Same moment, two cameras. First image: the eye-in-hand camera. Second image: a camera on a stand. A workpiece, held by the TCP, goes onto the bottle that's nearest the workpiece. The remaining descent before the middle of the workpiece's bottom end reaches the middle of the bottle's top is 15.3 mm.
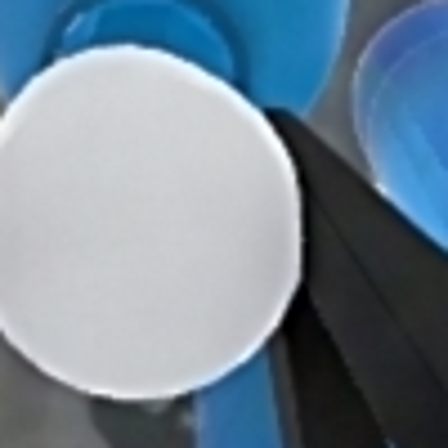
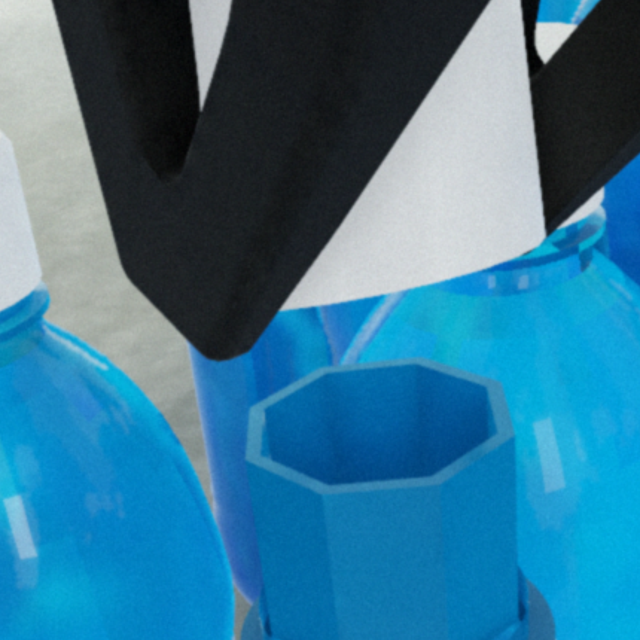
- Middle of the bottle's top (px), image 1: (134, 134)
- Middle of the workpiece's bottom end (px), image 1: (123, 182)
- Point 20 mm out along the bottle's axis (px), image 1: (123, 202)
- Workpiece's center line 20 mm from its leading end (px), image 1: (133, 222)
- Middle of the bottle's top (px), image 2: (375, 420)
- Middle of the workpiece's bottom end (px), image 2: (357, 268)
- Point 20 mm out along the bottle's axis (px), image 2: (357, 214)
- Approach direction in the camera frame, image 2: [0.19, 0.82, 0.53]
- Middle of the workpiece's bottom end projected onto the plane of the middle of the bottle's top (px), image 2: (370, 421)
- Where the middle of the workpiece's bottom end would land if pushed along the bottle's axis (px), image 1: (131, 133)

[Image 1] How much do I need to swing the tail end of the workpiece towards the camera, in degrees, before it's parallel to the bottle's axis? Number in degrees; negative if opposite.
-14

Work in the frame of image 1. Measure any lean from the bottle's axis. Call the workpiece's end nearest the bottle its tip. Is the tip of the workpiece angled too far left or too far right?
Too far left
